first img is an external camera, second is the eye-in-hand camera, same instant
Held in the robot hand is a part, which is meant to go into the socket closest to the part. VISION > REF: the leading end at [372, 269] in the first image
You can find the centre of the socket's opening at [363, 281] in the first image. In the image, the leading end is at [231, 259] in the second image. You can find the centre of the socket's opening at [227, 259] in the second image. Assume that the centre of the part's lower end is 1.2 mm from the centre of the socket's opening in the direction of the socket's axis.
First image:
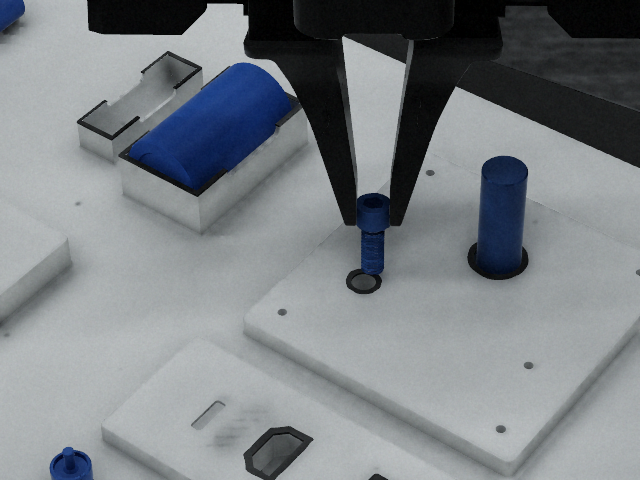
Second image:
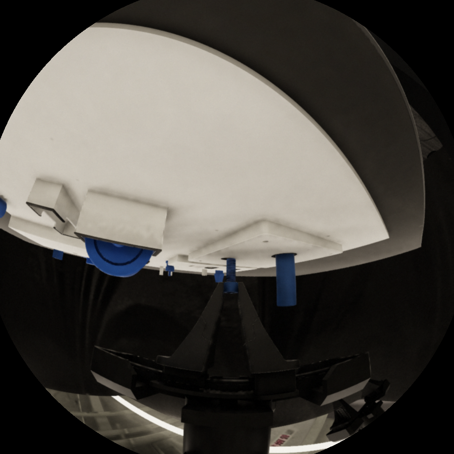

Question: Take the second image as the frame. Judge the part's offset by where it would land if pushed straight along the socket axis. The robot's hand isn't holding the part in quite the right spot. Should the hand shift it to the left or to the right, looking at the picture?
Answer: It should shift it to the left.
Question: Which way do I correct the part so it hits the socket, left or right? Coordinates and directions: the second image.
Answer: left
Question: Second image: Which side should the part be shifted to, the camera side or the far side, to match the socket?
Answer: The far side, 5.0 mm.
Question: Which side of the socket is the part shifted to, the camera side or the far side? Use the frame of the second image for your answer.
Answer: The camera side, 5.0 mm.
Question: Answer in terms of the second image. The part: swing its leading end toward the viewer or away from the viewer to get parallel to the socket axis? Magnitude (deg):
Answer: 8 degrees toward
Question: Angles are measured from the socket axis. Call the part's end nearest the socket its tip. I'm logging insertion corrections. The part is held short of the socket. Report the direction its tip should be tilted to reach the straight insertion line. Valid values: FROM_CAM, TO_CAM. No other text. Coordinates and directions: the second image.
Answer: TO_CAM
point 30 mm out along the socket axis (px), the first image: [363, 218]
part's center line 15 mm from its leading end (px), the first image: [373, 234]
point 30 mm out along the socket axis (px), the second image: [227, 292]
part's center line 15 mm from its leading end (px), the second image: [231, 276]
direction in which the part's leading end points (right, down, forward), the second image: [0.01, -0.88, 0.47]
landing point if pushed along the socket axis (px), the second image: [231, 258]
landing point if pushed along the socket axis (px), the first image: [372, 271]
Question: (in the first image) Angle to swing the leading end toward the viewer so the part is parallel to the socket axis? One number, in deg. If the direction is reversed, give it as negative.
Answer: -8
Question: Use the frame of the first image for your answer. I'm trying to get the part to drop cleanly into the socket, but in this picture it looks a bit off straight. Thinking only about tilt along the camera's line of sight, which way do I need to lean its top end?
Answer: Toward the camera
